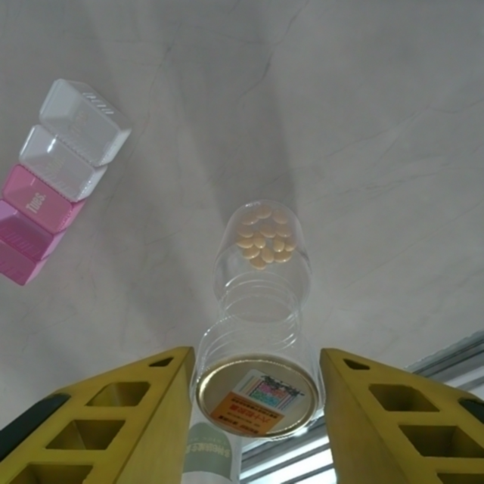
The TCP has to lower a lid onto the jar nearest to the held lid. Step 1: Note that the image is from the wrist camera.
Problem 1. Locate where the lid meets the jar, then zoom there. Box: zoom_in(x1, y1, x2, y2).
zoom_in(110, 230, 300, 420)
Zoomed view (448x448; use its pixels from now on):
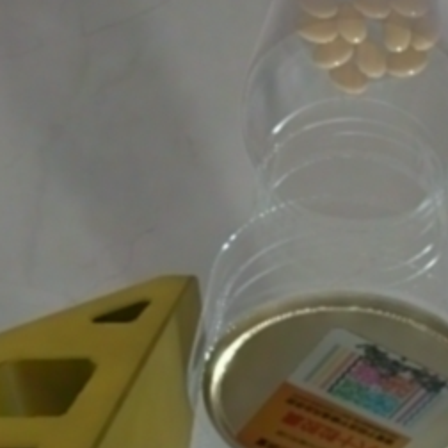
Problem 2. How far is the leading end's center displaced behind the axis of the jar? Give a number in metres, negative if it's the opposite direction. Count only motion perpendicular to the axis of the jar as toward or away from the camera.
-0.0036
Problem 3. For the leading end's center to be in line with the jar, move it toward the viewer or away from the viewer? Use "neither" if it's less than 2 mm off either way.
away
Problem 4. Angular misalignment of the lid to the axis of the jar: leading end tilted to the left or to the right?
left
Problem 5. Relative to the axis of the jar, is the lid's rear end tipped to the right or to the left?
right
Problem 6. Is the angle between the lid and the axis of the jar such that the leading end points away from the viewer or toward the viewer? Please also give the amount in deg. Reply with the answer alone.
0 deg
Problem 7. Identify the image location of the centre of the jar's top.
(349, 230)
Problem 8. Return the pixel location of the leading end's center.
(346, 304)
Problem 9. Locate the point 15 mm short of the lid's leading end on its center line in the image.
(344, 404)
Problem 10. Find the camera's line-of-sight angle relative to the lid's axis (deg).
47 deg
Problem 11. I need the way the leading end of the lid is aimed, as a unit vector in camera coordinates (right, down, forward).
[0.06, -0.43, 0.90]
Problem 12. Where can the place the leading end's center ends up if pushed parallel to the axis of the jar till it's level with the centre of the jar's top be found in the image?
(351, 213)
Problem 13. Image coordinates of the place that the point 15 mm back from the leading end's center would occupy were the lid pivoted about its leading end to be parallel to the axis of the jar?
(341, 403)
